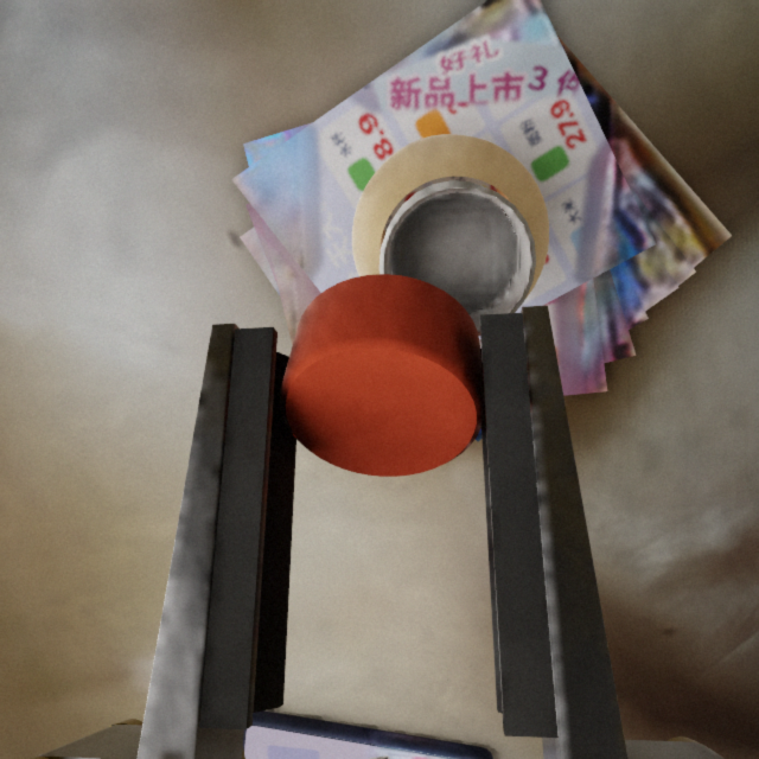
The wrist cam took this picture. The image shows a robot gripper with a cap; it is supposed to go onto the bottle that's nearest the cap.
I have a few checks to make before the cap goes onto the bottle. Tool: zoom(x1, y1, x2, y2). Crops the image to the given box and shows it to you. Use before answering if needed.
zoom(200, 120, 610, 530)
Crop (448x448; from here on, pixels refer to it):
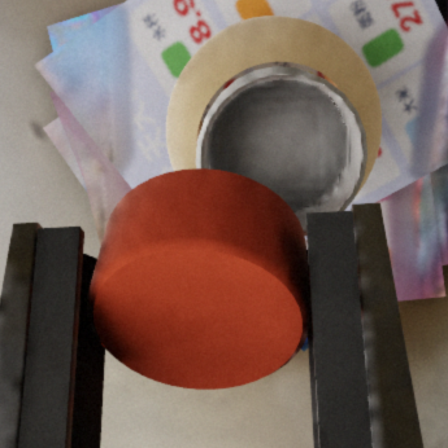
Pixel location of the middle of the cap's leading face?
[204, 252]
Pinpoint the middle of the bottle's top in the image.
[280, 158]
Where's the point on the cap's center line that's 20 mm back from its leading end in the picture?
[196, 327]
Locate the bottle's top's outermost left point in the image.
[195, 157]
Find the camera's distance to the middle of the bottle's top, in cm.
13.9 cm
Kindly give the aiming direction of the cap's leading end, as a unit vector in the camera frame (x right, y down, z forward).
[0.08, -0.70, 0.71]
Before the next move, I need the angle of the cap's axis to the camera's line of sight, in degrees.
42°
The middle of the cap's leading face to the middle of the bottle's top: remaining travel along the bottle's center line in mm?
Hard to tell from nearly end-on: about 12 to 27 mm. A side view would settle it.
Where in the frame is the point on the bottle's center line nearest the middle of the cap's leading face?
[285, 172]
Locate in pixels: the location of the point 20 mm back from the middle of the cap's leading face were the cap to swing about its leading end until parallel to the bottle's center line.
[198, 287]
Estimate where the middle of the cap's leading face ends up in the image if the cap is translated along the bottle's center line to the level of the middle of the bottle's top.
[208, 232]
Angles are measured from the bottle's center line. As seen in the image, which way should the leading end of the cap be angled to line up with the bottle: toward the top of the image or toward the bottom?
bottom
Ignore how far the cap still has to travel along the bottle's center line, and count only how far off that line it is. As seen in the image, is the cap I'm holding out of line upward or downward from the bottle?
downward
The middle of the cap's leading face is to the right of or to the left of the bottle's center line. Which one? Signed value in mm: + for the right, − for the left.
-15.2
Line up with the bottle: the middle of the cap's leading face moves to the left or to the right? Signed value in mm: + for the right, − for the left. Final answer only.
15.2
